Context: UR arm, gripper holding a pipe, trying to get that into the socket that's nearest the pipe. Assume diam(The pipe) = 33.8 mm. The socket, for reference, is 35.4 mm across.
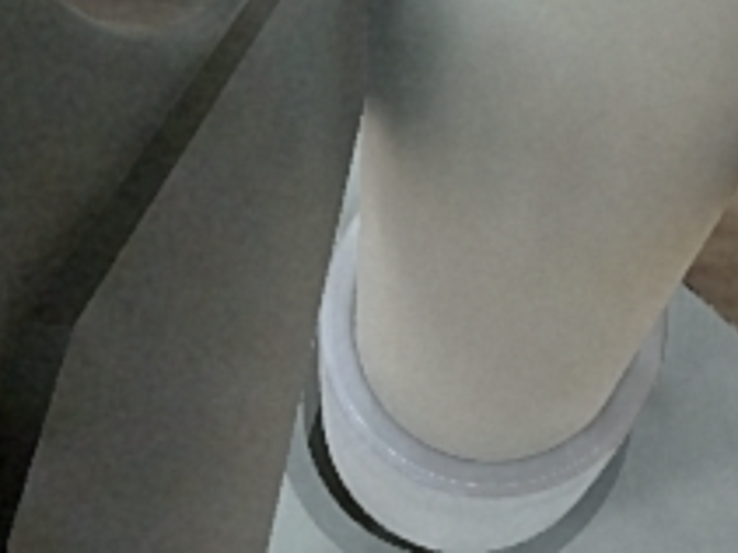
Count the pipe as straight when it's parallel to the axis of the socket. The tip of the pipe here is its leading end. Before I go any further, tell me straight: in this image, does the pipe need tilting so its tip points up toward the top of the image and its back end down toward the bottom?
No

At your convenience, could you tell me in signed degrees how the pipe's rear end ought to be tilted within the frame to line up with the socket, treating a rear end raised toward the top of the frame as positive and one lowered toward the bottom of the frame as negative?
+2°

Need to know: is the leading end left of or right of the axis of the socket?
Right

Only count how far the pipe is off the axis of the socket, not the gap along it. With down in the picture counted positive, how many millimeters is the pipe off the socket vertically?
1 mm

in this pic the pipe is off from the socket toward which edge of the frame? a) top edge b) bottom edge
b
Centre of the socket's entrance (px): [456, 393]
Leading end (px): [470, 396]
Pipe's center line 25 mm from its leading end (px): [483, 351]
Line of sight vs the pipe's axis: 11 degrees
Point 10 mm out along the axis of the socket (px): [461, 373]
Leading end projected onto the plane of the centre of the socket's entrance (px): [469, 400]
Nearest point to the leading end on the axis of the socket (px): [457, 389]
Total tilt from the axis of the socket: 2 degrees
